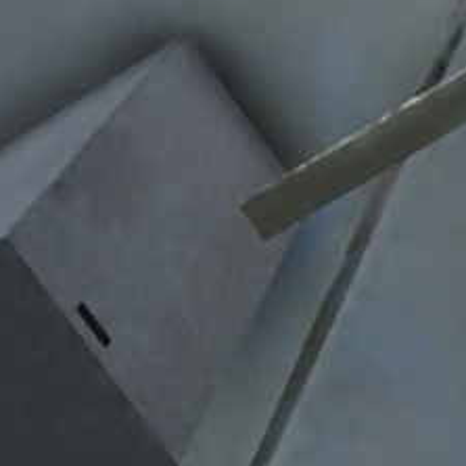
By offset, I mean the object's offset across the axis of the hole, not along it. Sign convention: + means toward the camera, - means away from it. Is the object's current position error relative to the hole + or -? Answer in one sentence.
The error is +.
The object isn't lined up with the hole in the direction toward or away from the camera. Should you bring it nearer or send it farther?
Farther
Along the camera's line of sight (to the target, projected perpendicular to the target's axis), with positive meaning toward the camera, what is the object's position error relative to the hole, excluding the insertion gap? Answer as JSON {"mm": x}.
{"mm": 1.9}
